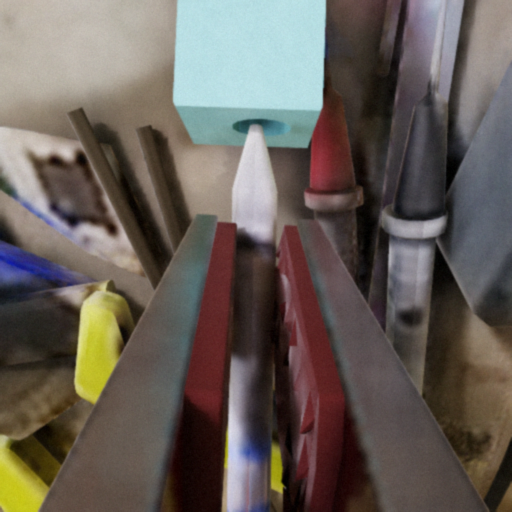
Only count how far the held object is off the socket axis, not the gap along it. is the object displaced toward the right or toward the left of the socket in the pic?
toward the left
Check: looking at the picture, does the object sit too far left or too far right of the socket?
Too far left
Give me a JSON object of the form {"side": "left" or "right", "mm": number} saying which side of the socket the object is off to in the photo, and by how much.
{"side": "left", "mm": 0.9}
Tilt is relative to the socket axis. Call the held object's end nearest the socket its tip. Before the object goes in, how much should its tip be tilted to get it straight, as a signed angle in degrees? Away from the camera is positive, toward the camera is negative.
+6°
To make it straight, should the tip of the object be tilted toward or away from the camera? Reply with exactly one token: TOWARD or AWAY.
AWAY
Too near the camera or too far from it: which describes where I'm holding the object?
Too near the camera.
